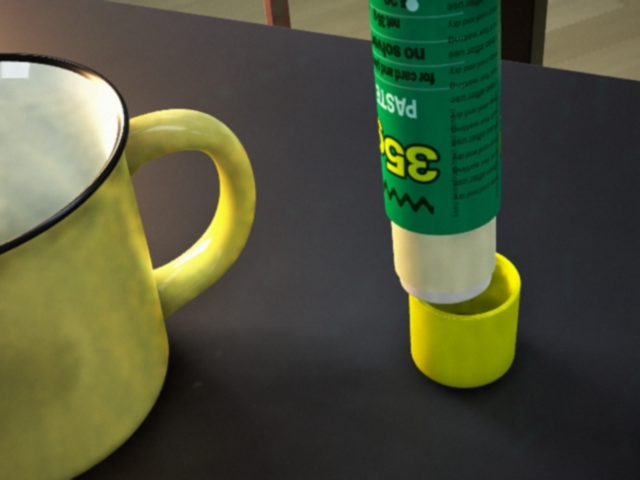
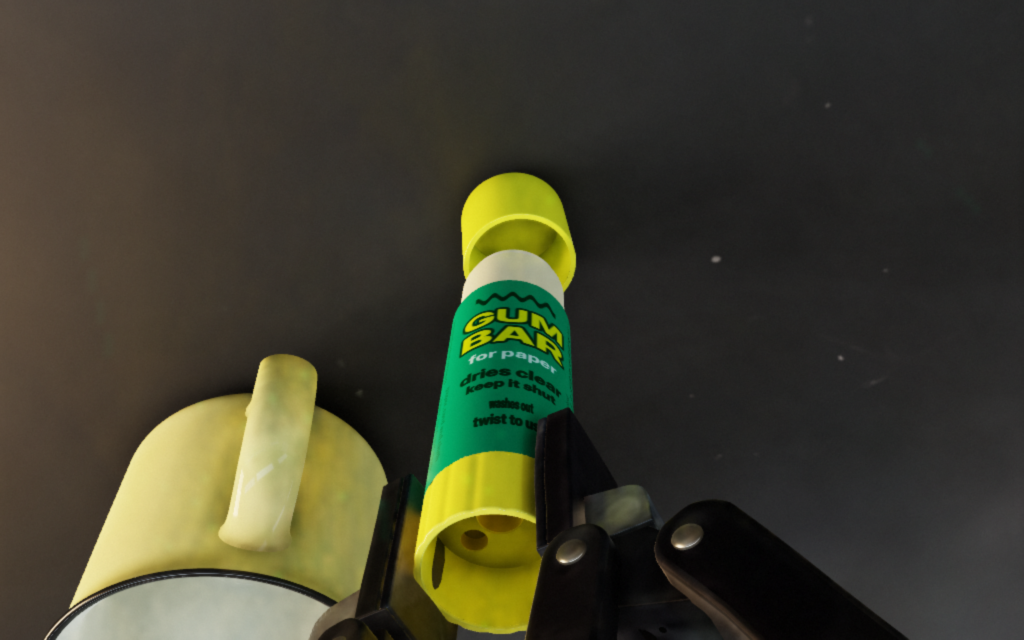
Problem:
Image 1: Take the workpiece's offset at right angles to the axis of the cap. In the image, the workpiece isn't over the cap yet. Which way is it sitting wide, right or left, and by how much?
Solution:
Left, 5 mm
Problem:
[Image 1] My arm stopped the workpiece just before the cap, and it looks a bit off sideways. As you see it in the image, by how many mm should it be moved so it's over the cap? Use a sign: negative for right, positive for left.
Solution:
-5 mm
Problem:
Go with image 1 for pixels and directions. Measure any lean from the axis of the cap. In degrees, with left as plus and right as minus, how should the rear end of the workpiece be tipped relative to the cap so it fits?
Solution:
-2°
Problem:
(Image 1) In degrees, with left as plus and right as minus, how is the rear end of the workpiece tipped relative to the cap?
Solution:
+2°
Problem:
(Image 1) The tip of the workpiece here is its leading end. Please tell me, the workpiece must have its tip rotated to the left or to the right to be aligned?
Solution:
To the left.
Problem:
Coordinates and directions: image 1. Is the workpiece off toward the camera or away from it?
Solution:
toward
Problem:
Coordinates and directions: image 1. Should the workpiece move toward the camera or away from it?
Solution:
away
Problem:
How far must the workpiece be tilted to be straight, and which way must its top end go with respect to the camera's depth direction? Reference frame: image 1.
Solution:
6 degrees, top end toward the camera
